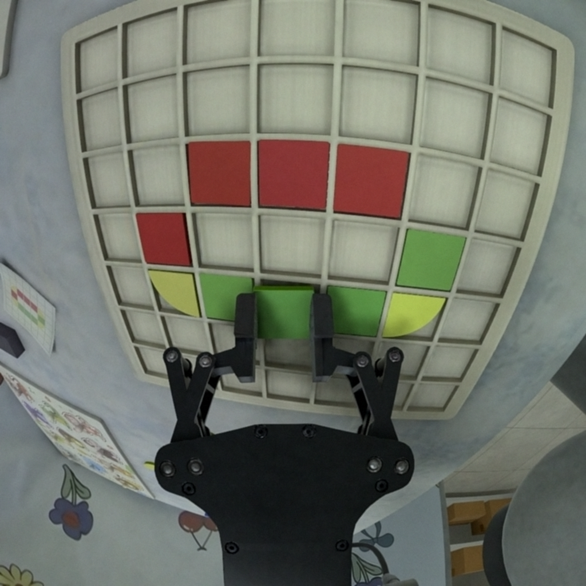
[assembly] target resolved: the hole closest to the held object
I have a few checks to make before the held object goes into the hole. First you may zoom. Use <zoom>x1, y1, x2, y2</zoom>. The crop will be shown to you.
<zoom>240, 240, 370, 370</zoom>
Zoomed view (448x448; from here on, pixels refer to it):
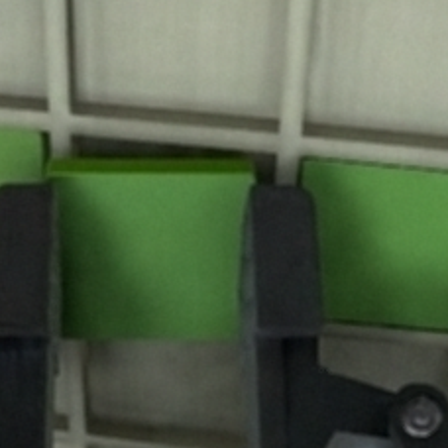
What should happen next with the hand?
Tilt the held object's rear end 9 degrees left and 5 degrees away from the camera, pivoting on its leading end. Shift the held object 2 mm right. Then push it straight in.
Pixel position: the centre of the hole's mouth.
(171, 228)
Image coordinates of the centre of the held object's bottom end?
(149, 245)
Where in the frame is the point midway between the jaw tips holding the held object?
(150, 234)
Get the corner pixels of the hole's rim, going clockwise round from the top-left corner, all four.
(69, 133), (278, 153), (264, 315), (76, 294)
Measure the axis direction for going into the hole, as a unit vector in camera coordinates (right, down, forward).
[0.14, -0.54, 0.83]
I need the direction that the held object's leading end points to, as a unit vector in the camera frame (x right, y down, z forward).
[-0.04, -0.51, 0.86]
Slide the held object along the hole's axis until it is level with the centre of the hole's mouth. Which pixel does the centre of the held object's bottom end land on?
(154, 226)
